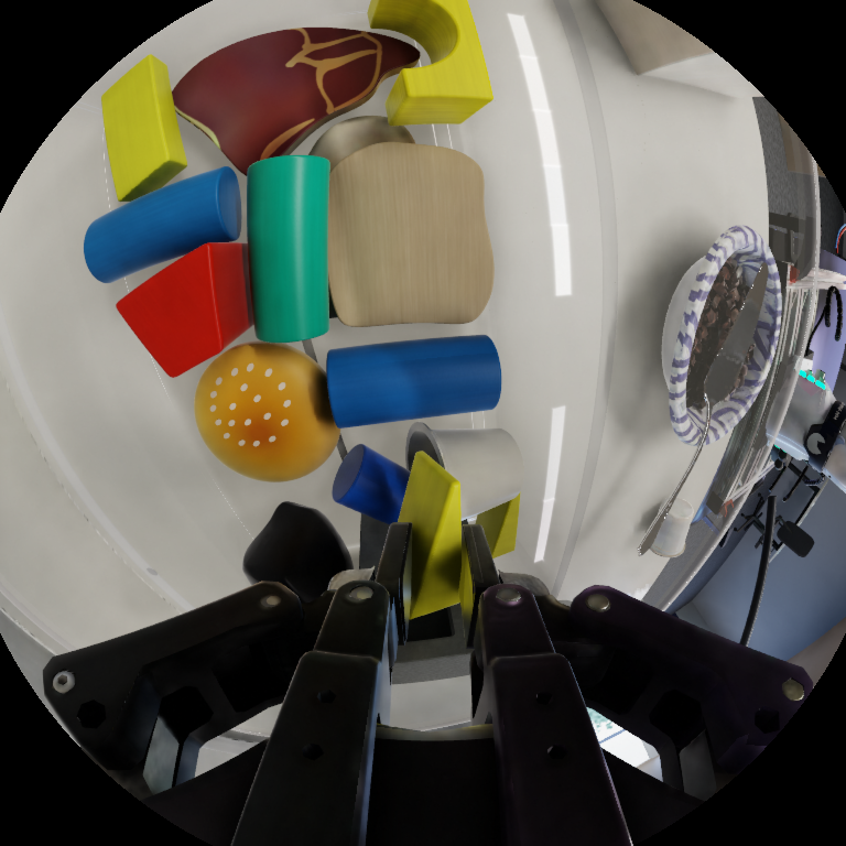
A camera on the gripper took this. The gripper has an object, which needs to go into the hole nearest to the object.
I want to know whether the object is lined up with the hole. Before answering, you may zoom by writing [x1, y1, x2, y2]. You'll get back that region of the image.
[290, 450, 600, 760]
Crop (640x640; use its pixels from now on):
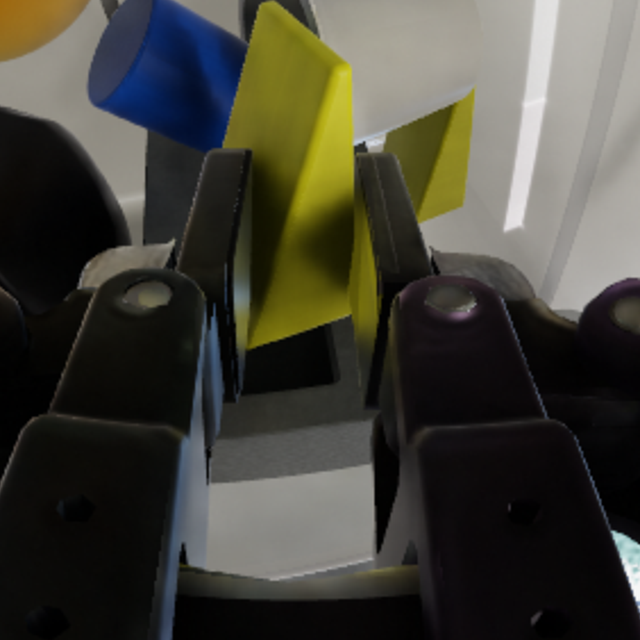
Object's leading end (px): (270, 279)
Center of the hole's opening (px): (274, 320)
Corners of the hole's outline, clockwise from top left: (215, 261), (316, 248), (341, 382), (225, 397)
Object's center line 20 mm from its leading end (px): (258, 192)
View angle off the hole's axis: 26.7°
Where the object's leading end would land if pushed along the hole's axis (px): (277, 318)

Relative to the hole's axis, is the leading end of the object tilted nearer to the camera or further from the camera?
Nearer

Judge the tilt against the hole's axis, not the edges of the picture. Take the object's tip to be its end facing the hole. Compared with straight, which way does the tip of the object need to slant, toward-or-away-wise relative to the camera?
Away from the camera

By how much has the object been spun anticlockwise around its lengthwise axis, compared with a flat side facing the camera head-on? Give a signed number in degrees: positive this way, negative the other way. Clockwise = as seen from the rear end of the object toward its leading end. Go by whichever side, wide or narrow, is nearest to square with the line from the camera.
15.0

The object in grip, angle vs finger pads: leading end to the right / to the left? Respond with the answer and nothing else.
Right

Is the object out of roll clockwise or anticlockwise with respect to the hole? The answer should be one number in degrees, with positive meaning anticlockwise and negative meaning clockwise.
15.5
